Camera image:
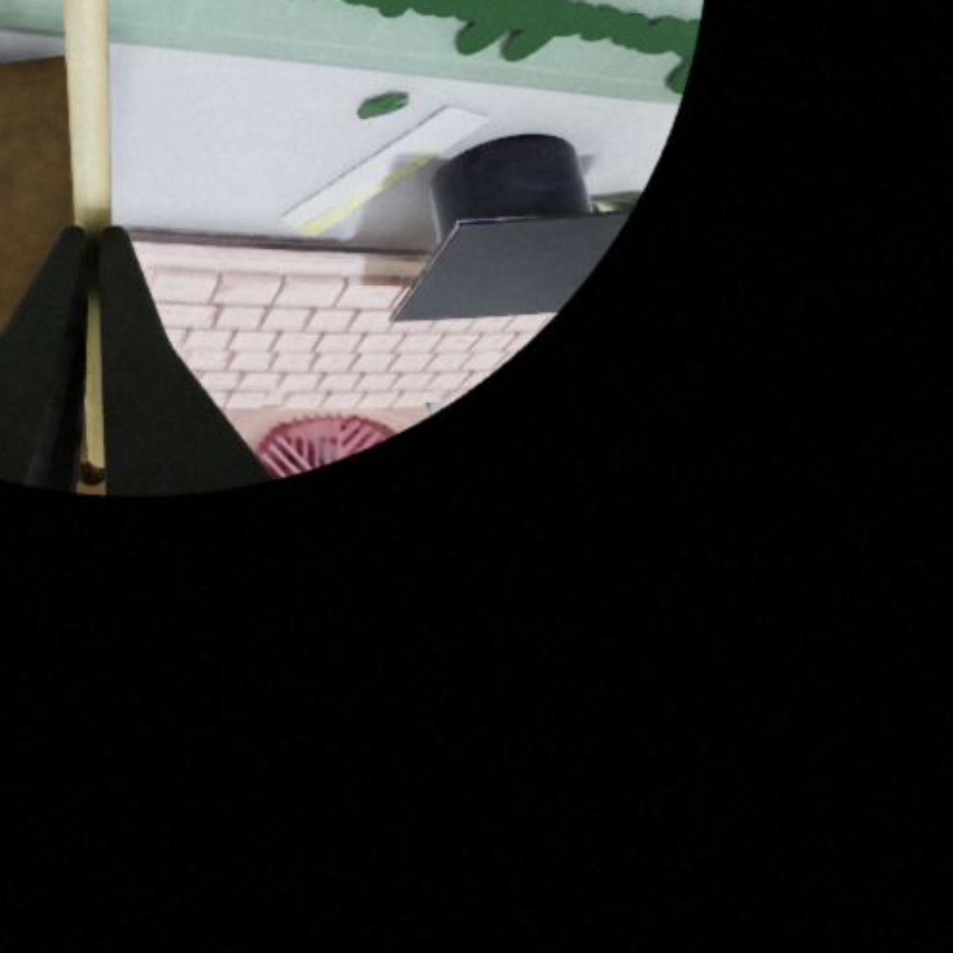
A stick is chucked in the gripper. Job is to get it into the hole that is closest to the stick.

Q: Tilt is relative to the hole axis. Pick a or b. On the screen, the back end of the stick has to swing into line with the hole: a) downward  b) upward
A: a
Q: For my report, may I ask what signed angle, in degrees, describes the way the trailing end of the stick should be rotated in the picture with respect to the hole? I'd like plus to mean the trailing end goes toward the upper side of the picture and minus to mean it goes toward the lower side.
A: -18°
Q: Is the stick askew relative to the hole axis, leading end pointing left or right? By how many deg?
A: 1 degree right
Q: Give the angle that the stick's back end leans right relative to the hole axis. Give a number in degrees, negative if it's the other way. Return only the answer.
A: -1
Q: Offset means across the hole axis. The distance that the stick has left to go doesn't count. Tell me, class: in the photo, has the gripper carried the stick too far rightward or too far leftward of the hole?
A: It has carried it too far rightward.
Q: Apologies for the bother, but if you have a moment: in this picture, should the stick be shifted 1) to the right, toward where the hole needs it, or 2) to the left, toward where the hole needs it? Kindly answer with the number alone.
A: 2
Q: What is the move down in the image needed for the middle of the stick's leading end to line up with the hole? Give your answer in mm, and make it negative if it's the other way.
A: -2
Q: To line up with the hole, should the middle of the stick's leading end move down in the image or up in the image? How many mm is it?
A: 2 mm up
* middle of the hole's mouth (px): [91, 470]
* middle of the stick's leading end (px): [102, 457]
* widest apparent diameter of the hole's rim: 33 px
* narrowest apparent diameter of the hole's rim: 31 px
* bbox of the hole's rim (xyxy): [75, 454, 108, 486]
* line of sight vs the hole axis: 12 degrees
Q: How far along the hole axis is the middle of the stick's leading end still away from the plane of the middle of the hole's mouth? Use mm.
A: Hard to tell from nearly end-on: roughly 11 to 33 mm. A look from the side would help.
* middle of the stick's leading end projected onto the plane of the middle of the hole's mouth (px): [101, 478]
